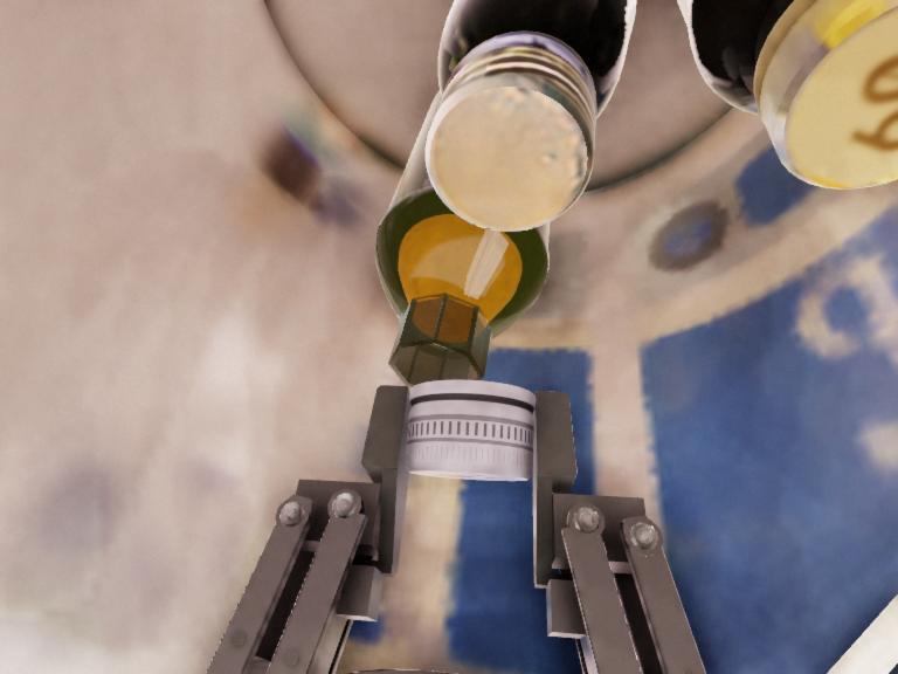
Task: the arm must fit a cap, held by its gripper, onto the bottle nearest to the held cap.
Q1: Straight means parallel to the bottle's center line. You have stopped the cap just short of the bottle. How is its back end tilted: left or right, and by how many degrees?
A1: Right, 8°
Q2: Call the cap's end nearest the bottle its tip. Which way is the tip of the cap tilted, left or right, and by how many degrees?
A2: Left, 8 degrees
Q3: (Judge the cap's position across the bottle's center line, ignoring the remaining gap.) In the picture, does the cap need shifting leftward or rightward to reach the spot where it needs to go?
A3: It needs shifting leftward.
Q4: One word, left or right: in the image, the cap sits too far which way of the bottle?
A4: right
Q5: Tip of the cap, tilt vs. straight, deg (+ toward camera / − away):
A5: 20°
